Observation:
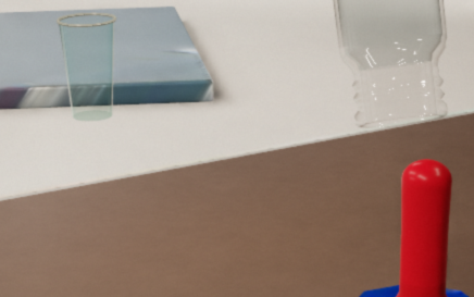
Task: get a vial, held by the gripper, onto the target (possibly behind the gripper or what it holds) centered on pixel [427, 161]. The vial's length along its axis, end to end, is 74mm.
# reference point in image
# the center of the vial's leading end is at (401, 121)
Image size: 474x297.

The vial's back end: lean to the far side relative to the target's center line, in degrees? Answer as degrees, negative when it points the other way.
12

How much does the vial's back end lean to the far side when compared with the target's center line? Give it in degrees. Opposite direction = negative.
12

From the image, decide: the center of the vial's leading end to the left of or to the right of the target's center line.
Left

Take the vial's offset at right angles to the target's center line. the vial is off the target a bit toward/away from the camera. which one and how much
toward, 3 mm

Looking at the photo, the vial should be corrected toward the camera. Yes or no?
No

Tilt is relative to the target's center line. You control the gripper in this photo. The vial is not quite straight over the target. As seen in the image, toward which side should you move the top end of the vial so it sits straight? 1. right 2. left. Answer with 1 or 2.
1

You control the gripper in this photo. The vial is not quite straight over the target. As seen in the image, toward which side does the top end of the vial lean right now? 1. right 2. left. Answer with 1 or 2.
2

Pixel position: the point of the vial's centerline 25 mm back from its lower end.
(390, 21)

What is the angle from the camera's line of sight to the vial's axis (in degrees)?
85°

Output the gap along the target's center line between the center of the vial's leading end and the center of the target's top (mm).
11 mm

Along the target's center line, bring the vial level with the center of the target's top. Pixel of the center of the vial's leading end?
(400, 163)
